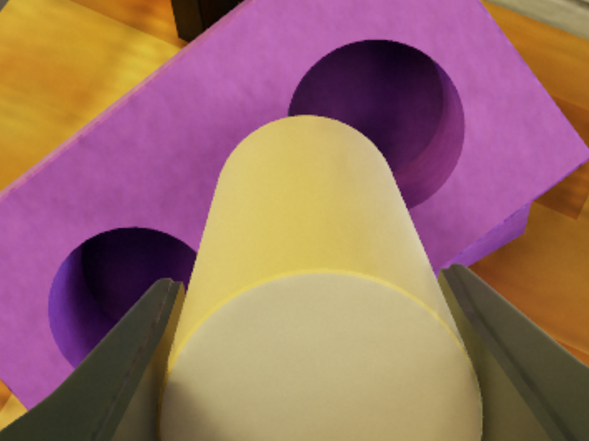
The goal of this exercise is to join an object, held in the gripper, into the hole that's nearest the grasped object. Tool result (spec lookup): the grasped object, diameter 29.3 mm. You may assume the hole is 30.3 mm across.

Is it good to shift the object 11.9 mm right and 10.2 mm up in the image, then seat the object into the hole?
Yes. It's already straight, so go ahead.
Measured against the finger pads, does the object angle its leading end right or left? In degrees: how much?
0°
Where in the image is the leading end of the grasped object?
(306, 204)
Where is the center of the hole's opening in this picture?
(375, 129)
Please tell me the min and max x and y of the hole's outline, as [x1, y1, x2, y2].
[286, 39, 464, 215]
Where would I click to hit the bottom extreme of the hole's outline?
(375, 216)
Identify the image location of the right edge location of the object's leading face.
(397, 204)
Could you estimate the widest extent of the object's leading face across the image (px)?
182 px
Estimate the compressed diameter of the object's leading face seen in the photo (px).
177 px
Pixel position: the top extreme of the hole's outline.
(376, 39)
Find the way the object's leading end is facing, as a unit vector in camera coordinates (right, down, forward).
[-0.04, -0.20, 0.98]
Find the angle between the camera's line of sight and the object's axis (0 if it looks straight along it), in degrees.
13°
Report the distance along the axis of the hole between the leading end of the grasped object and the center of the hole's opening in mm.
Hard to tell when looking along the axis: about 0 to 20 mm. A side view would settle it.
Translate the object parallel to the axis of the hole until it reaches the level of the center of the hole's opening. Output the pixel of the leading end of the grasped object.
(306, 188)
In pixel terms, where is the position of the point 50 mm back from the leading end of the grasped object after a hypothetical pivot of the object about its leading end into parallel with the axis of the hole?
(307, 297)
